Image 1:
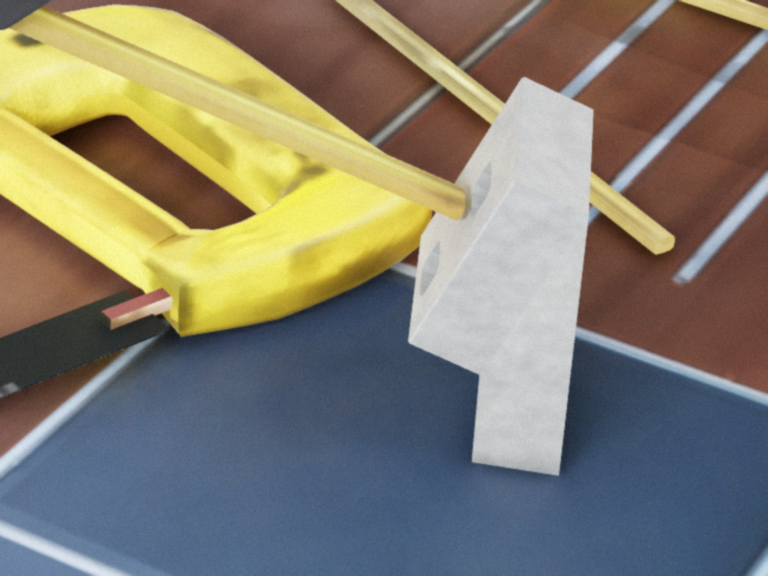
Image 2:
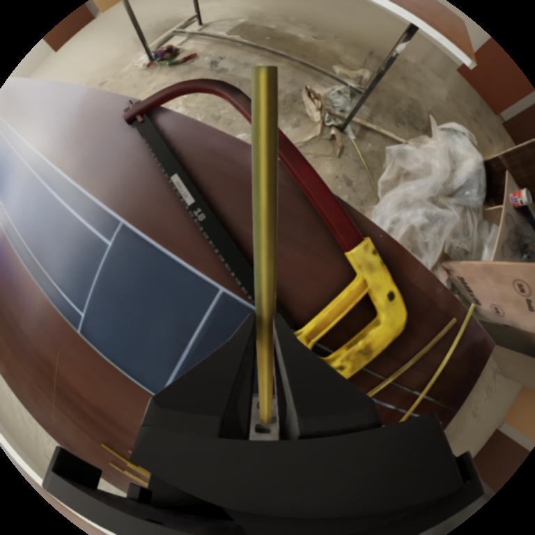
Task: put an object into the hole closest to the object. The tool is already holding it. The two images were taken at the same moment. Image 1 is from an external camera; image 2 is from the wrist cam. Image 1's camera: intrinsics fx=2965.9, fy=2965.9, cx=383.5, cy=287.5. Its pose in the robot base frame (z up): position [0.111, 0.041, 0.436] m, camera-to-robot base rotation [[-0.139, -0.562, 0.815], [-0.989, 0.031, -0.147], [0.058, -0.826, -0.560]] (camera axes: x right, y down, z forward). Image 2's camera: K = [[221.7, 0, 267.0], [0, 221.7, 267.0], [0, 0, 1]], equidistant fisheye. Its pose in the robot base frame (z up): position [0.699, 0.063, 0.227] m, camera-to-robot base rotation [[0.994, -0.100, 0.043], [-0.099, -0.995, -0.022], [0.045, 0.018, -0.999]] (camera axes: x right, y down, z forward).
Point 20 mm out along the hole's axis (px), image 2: (265, 419)
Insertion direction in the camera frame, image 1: [0.89, 0.40, 0.21]
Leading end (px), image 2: (265, 421)
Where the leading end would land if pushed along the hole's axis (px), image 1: (467, 207)
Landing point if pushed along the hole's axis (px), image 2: (265, 422)
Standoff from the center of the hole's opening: 0.21 cm
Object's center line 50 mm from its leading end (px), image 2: (265, 395)
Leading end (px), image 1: (459, 204)

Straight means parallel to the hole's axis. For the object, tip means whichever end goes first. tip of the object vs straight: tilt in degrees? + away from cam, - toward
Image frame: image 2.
+3.1°

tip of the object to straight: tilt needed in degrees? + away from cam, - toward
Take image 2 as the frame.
-3.1°
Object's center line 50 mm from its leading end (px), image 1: (271, 123)
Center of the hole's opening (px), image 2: (263, 428)
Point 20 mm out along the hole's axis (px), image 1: (405, 154)
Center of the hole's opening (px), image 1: (481, 189)

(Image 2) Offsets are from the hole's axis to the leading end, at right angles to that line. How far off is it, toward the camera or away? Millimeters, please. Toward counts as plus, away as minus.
-7.3 mm
